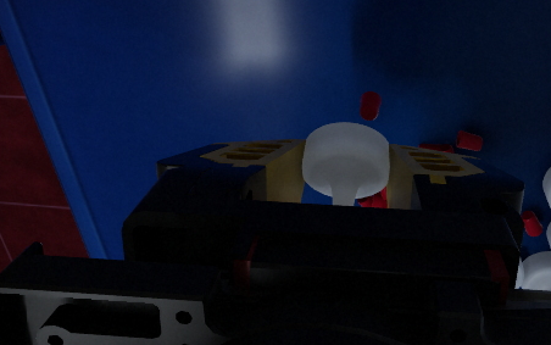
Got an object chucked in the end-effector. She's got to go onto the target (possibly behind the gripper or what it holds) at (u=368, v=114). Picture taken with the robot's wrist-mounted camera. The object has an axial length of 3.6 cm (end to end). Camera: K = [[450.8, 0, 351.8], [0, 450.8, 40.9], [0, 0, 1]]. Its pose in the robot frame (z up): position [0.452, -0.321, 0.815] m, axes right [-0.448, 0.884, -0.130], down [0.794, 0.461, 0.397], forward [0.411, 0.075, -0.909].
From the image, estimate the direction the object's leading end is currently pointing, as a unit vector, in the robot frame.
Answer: [-0.23, -0.19, -0.96]
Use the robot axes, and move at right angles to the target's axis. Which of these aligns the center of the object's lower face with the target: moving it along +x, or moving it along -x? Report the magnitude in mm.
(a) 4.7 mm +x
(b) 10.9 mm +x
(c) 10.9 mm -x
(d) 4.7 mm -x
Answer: c
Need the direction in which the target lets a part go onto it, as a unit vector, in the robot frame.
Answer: [0.00, 0.00, -1.00]
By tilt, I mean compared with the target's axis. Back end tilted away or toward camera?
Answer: away
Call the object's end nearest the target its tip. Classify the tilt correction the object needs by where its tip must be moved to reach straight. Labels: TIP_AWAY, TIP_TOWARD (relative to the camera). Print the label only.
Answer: TIP_AWAY
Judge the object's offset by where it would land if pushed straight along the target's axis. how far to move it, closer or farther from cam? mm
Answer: closer, 9.8 mm
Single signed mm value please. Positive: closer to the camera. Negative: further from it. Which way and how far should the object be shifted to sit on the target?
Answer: 9.8
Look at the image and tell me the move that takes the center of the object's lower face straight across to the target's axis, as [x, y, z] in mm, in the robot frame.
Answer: [-10.9, 1.9, 0.0]
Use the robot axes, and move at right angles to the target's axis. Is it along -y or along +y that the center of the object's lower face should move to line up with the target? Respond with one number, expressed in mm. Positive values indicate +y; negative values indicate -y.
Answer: +1.9
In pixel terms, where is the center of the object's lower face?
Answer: (347, 149)
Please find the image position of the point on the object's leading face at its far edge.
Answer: (341, 174)
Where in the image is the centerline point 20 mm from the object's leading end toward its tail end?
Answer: (343, 198)
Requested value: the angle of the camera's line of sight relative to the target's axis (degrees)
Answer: 33°
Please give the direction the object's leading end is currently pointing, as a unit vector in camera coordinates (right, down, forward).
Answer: [0.06, -0.65, 0.76]
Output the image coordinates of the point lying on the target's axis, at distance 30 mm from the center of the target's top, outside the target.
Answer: (359, 164)
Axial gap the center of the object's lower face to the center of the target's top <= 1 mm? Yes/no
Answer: No
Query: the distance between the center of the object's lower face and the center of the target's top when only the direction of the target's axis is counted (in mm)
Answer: 11.5 mm
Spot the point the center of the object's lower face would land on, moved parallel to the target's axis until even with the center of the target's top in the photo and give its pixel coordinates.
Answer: (351, 132)
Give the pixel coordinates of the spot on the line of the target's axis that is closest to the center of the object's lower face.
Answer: (365, 131)
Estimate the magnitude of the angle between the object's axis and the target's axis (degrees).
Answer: 17°
